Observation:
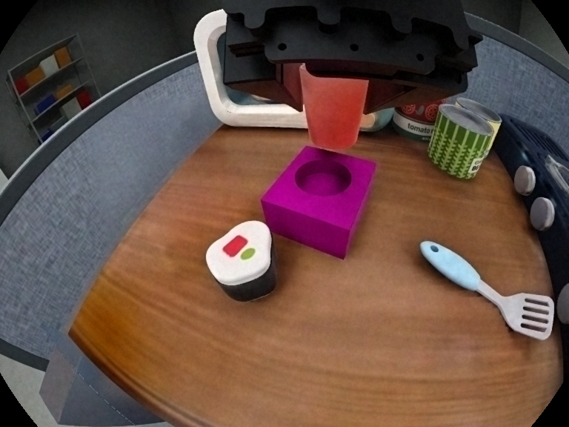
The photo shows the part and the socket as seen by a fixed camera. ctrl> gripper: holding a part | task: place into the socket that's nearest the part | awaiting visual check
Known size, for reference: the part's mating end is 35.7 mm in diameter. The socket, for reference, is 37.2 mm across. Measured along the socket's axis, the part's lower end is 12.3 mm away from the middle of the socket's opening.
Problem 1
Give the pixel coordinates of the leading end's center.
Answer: (333, 139)
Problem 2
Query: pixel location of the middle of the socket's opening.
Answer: (323, 176)
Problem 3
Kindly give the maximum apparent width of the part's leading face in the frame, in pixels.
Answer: 46 px
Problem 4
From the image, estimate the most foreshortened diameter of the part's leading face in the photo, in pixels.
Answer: 21 px
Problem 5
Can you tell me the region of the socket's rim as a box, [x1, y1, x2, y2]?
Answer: [294, 159, 351, 195]
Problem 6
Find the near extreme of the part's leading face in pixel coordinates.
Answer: (333, 151)
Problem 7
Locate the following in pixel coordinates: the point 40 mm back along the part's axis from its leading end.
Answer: (334, 84)
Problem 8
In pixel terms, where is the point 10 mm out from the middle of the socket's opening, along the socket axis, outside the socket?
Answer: (323, 163)
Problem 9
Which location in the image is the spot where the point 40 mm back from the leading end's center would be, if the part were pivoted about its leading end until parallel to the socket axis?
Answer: (333, 85)
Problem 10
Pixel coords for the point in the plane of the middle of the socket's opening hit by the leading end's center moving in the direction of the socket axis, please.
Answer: (332, 153)
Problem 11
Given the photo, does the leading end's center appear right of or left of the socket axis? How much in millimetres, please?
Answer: Right, 6.2 mm
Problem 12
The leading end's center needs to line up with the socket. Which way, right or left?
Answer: Left
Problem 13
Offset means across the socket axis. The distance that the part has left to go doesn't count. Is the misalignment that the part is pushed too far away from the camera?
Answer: Yes
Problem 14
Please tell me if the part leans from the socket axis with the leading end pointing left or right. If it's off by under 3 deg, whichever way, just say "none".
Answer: none
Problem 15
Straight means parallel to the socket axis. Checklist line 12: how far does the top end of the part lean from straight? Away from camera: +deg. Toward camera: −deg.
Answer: 2°
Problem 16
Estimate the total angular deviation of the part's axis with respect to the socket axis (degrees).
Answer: 2 deg
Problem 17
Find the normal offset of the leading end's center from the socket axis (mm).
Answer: 27.2 mm
